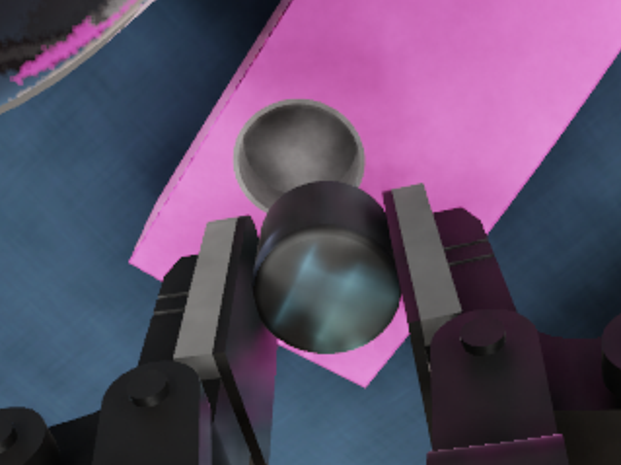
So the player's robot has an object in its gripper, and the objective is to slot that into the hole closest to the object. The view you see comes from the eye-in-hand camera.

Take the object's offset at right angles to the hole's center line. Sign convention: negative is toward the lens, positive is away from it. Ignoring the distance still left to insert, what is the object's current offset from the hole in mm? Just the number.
5.6
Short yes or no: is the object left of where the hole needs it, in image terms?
No
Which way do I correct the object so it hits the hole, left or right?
left
